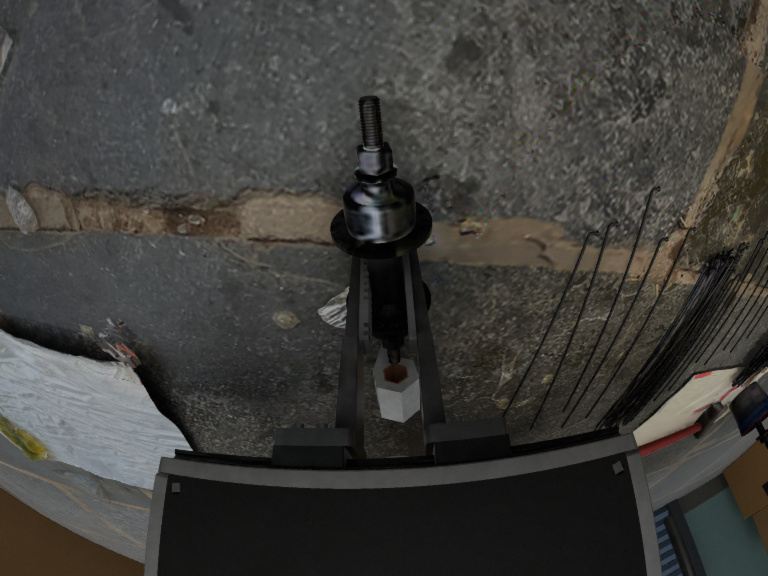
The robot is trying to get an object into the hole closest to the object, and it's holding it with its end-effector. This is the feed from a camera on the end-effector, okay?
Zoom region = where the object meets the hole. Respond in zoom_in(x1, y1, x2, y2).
zoom_in(320, 280, 430, 390)
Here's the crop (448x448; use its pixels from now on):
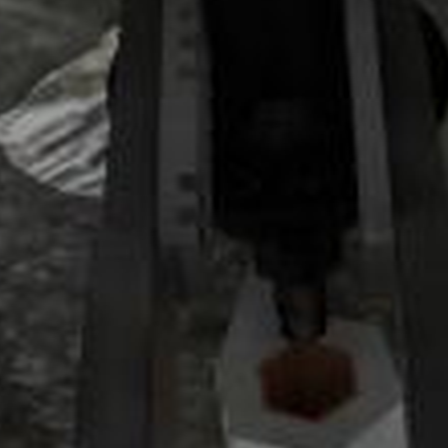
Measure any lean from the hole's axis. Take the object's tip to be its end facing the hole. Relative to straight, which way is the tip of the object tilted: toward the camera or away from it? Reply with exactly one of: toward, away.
away
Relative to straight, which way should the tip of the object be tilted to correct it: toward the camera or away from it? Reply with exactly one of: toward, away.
toward
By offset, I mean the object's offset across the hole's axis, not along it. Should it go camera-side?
Yes.
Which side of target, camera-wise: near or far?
Far.
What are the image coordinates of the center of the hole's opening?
[307, 380]
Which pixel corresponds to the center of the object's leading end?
[303, 327]
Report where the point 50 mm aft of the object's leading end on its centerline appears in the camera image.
[281, 103]
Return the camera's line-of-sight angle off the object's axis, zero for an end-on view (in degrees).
34.0°
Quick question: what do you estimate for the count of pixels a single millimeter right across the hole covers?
6.6
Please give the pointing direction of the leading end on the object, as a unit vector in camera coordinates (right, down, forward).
[0.08, 0.71, 0.70]
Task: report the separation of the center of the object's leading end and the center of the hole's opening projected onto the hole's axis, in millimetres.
6.7 mm
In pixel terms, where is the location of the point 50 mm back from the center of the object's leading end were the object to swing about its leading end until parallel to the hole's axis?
[280, 76]
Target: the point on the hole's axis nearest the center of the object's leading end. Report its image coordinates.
[305, 353]
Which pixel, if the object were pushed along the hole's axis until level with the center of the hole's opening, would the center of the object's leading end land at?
[305, 354]
